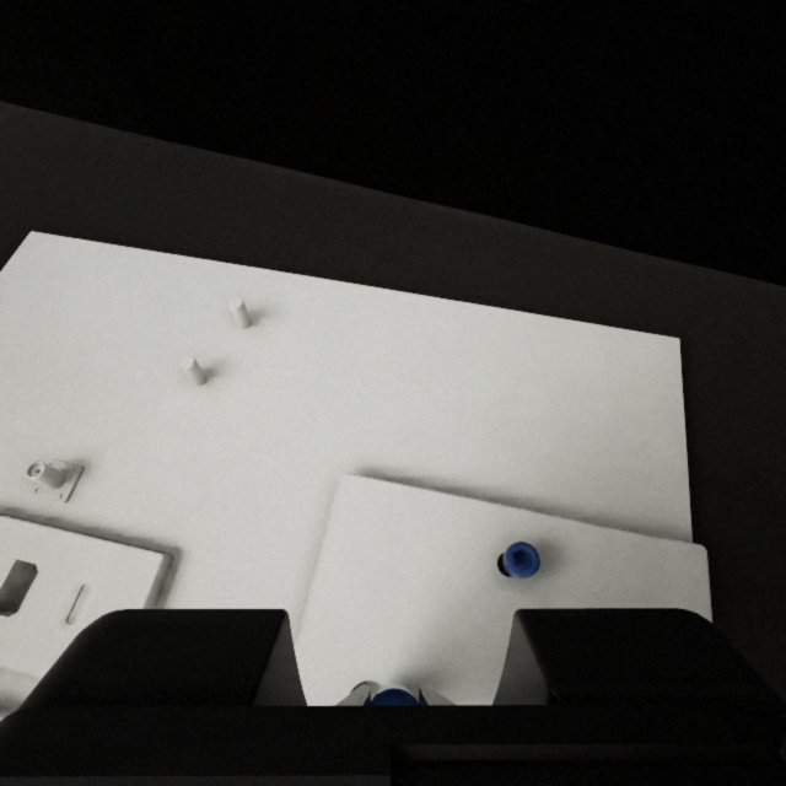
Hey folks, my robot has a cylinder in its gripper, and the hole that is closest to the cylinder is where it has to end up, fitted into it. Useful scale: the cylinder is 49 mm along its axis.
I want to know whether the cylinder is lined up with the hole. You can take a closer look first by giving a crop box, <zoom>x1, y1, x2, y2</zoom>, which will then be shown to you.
<zoom>310, 630, 460, 780</zoom>
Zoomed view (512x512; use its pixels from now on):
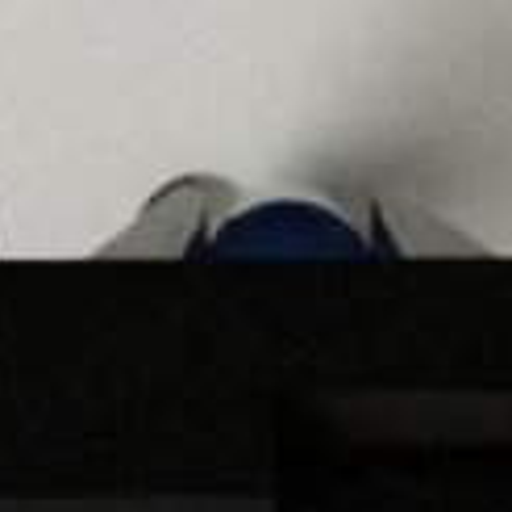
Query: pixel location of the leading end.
(290, 274)
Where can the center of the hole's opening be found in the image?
(201, 268)
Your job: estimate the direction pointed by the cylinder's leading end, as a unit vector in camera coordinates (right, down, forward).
[0.01, 0.51, 0.86]
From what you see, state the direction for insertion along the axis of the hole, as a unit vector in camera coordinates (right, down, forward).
[0.01, 0.45, 0.89]
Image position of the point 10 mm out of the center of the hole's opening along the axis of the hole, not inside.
(195, 283)
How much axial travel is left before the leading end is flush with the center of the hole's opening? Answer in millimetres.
Hard to tell when looking along the axis: about 0 to 9 mm. A side view would settle it.
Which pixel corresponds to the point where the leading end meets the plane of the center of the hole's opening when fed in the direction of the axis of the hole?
(290, 270)
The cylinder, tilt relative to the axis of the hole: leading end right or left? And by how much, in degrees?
Can't tell exactly from this view: probably between 14° left and 26° right. A closer look or another angle would help.
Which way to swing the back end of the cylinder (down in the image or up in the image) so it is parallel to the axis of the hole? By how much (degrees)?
Hard to tell from this view: probably between 13° up and 28° down. I'd look again from closer, or from another side.
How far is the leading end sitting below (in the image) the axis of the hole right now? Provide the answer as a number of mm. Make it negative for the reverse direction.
+0.1
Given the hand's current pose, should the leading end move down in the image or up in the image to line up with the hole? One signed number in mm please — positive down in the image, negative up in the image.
-0.1
